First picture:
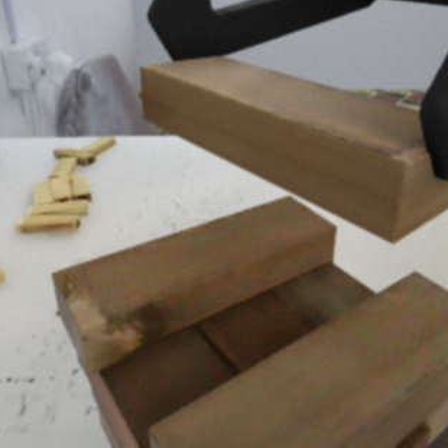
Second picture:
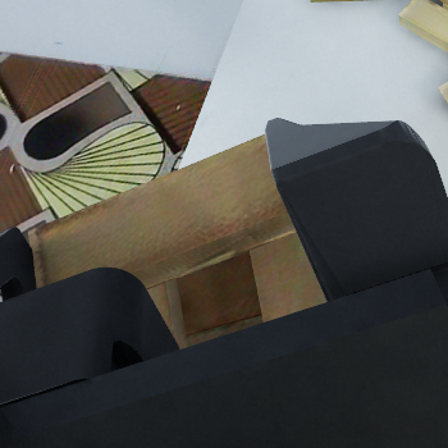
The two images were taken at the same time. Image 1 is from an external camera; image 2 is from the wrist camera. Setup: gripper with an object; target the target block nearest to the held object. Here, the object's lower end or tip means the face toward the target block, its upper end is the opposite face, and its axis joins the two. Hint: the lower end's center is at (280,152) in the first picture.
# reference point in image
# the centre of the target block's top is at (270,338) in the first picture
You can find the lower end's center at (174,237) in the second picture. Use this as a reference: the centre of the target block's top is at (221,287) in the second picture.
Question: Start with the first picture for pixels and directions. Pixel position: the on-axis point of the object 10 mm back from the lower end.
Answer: (282,104)
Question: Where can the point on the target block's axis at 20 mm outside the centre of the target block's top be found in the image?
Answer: (272,268)
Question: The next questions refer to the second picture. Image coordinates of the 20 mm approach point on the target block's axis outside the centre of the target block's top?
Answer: (200,265)
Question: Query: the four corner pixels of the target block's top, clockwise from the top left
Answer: (174,266), (255,242), (271,311), (185,334)
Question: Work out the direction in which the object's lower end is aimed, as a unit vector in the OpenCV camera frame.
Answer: [0.37, 0.47, 0.80]
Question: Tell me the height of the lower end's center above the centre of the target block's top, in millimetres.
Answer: 46.2
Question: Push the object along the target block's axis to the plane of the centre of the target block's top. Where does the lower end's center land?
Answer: (227,293)
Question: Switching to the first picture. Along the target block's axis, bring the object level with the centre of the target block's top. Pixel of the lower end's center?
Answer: (274,330)
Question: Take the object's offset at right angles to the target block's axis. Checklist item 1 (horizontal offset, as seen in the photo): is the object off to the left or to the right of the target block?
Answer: Right
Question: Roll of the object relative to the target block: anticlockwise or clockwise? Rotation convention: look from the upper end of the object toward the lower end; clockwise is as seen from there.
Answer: anticlockwise
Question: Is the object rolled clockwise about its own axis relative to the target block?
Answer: no
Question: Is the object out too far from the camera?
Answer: Yes
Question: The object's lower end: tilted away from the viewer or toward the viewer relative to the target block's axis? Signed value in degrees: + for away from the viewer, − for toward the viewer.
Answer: 0
